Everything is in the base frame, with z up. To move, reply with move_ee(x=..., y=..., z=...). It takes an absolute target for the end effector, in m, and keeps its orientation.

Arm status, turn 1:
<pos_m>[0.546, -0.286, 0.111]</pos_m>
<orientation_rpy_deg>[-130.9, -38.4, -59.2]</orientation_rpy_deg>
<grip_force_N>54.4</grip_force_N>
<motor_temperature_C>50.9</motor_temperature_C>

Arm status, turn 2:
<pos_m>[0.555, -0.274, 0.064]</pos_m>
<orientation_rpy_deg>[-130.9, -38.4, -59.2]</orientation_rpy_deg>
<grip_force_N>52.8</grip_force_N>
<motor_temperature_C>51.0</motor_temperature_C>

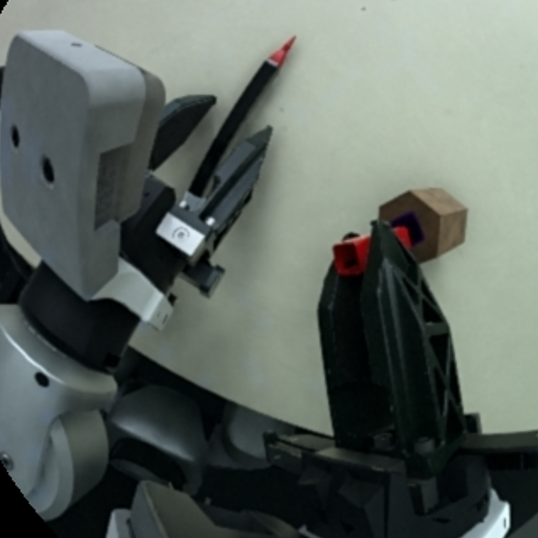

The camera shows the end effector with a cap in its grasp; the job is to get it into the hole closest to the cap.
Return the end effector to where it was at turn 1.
move_ee(x=0.546, y=-0.286, z=0.111)
